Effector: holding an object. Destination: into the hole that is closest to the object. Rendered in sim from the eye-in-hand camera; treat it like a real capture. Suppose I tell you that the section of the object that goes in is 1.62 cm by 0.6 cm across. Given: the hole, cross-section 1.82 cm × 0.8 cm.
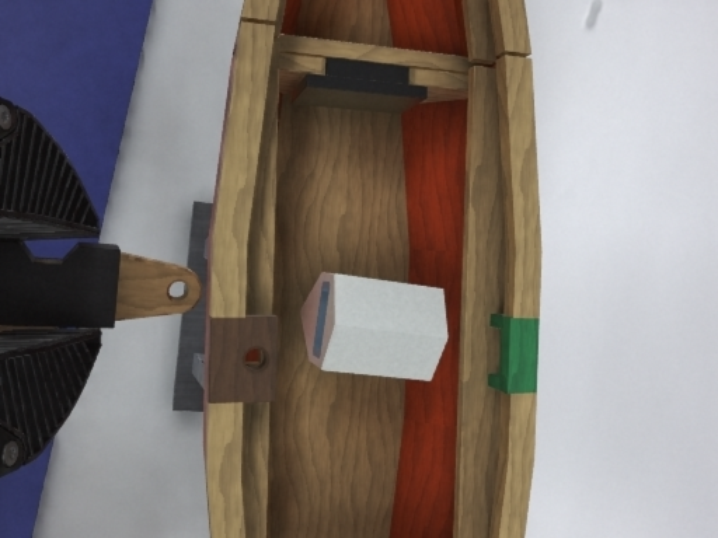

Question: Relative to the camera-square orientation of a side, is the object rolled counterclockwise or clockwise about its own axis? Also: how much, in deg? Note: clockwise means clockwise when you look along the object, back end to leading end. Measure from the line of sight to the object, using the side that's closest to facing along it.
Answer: Clockwise, 12 degrees

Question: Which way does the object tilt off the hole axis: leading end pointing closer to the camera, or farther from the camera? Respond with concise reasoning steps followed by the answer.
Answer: If it were straight, the object would be seen about 86° from end-on
It's seen about 79° from end-on
Its back end leans 86 - 79 = 7° closer to the camera, so its leading end points farther from the camera
Answer: Farther

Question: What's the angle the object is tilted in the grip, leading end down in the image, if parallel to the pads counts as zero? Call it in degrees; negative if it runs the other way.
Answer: 5

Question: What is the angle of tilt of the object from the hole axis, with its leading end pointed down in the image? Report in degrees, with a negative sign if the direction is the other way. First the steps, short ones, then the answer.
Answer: Leading end at [200, 290]
50 mm back along its center line: [12, 280]
If it were straight, that would be at [16, 267]
The difference has a component of 14.0 px down in the image
At about 3.69 px/mm, that's 14.0 / 3.69 = 3.8 mm
Its back end leans asin(3.8 / 50) = 4° that way, so its leading end points up in the image
Answer: -4

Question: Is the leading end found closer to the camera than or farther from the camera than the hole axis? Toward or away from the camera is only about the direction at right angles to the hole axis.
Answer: Farther

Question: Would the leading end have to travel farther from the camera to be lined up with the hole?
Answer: No

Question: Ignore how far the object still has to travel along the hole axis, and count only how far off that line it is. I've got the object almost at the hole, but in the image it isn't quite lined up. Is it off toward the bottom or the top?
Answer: top

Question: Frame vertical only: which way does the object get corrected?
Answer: Toward the bottom

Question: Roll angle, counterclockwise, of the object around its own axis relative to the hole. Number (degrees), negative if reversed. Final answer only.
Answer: -9

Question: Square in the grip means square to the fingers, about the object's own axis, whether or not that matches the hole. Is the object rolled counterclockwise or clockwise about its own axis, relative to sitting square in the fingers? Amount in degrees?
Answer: Clockwise, 12 degrees
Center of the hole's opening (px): [321, 319]
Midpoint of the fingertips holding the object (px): [52, 284]
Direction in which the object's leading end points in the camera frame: [0.91, 0.06, 0.40]
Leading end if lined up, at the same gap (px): [201, 304]
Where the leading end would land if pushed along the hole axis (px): [314, 304]
